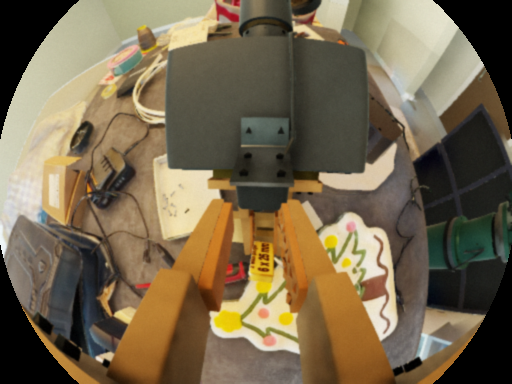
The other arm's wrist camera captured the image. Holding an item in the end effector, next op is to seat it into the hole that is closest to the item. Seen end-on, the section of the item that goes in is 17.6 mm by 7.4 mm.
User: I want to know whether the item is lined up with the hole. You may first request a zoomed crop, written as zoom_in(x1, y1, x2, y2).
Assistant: zoom_in(210, 210, 310, 310)
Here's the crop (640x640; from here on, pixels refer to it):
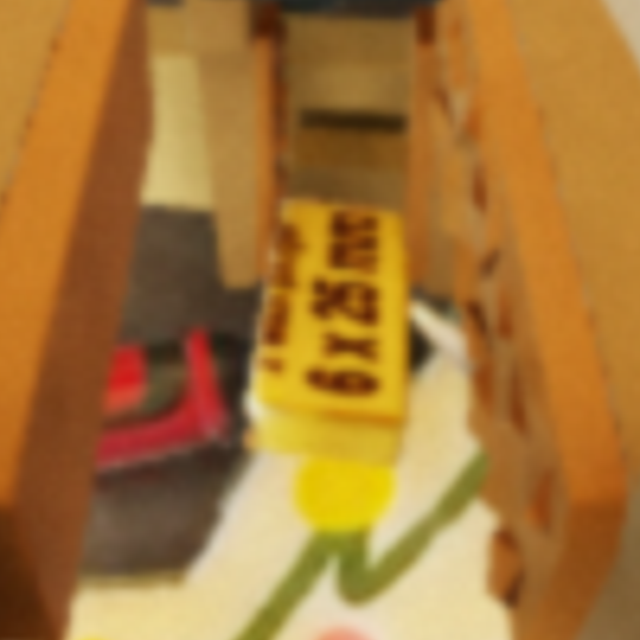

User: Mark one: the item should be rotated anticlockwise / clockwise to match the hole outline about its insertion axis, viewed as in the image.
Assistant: anticlockwise

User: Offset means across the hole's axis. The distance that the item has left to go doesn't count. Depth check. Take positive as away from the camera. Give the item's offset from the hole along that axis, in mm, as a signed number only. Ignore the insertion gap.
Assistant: +11.3

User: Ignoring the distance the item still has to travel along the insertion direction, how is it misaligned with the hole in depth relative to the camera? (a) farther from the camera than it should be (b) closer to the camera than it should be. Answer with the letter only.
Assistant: a

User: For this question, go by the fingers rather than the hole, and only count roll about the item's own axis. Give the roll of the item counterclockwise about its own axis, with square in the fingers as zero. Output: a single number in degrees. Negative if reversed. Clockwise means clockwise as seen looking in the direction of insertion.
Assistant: -7

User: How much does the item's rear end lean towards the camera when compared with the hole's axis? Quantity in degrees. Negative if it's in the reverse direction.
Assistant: -1

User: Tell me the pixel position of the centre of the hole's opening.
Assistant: (363, 140)

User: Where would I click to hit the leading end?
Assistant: (343, 222)

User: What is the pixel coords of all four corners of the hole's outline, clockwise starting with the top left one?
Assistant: (293, 107), (437, 114), (431, 172), (291, 164)

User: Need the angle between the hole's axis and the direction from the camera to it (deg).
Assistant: 28 degrees

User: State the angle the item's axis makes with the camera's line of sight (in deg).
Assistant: 34 degrees

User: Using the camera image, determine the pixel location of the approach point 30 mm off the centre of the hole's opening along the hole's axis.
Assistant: (356, 267)

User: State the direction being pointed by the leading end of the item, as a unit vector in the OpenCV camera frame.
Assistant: [0.09, -0.29, 0.95]

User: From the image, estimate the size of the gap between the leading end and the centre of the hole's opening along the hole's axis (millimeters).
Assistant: 3.1 mm

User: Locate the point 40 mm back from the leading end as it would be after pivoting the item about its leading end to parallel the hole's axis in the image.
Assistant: (327, 419)

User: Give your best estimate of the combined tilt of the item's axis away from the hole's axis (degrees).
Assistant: 2 degrees
